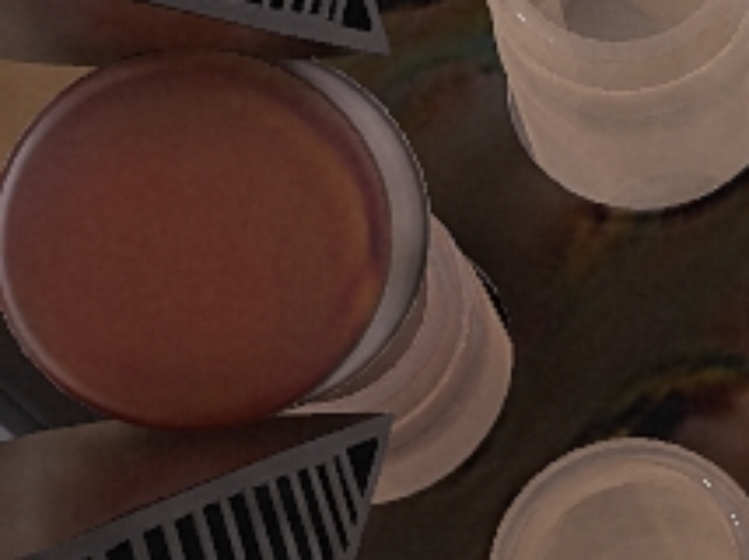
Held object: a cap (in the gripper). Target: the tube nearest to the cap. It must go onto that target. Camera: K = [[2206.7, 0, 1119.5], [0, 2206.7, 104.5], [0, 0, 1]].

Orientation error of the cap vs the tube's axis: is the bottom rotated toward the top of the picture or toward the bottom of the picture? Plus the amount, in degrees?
up, 20°

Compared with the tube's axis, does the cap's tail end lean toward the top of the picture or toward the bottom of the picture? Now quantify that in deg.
down, 20°

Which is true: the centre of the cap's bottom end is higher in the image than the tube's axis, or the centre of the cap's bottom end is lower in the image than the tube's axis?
lower

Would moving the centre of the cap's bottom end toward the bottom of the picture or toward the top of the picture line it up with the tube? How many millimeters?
up, 3.1 mm

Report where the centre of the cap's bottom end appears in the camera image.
(239, 230)

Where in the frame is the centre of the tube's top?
(311, 293)

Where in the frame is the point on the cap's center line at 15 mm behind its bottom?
(189, 239)

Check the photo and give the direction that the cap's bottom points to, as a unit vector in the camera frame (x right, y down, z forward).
[-0.14, 0.01, 0.99]

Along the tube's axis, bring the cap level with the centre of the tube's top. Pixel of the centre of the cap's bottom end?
(314, 324)

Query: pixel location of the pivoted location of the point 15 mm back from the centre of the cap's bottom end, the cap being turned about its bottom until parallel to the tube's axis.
(192, 172)
